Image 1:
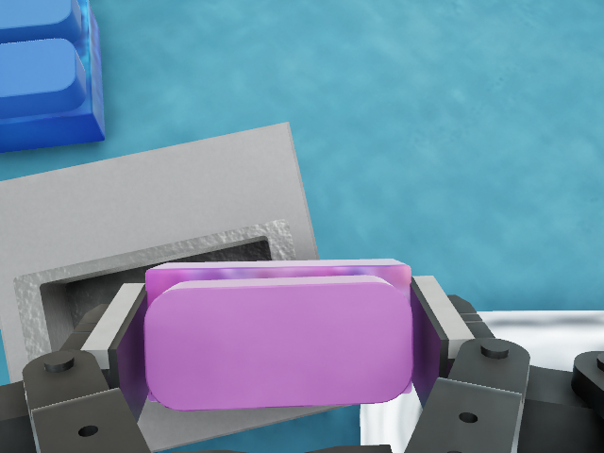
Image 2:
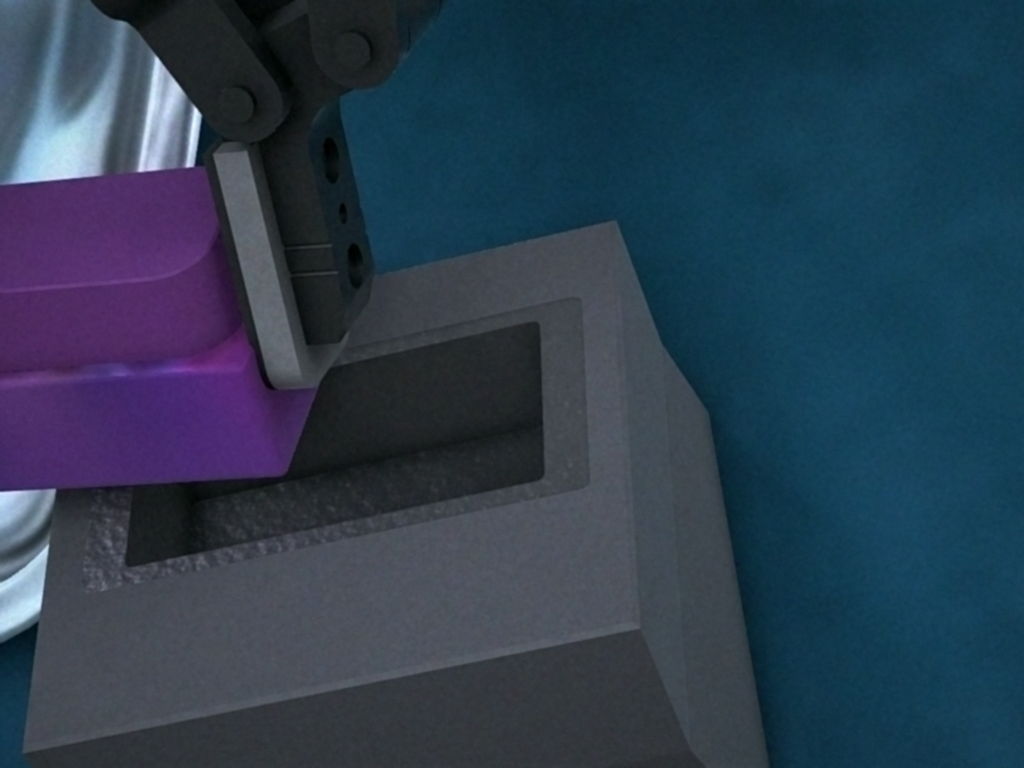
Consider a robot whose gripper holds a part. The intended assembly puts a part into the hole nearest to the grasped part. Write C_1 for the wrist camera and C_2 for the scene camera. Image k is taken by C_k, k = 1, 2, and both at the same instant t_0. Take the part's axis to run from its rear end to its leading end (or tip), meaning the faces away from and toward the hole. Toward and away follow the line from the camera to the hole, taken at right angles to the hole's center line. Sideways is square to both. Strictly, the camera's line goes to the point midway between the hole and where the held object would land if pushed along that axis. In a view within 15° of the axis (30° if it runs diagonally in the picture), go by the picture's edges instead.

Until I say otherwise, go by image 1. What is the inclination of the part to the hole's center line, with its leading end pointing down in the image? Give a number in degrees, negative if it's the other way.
-5

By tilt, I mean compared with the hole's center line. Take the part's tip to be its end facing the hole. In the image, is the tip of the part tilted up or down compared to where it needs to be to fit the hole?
up

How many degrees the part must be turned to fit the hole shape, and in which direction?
11° counterclockwise

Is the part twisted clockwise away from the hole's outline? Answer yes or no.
Yes

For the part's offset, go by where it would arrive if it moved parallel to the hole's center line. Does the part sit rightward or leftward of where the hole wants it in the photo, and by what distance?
Rightward, 31.5 mm
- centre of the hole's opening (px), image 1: [166, 317]
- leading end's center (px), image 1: [281, 318]
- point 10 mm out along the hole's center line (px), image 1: [159, 319]
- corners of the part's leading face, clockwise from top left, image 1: [163, 262], [395, 258], [396, 373], [165, 379]
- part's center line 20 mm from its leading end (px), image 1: [282, 332]
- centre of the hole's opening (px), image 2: [334, 442]
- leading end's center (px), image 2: [124, 418]
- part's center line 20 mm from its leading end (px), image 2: [77, 317]
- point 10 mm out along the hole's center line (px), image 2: [312, 397]
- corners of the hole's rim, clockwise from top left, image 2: [140, 409], [540, 319], [544, 479], [124, 569]
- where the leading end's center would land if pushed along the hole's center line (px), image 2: [143, 452]
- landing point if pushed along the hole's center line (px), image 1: [280, 316]
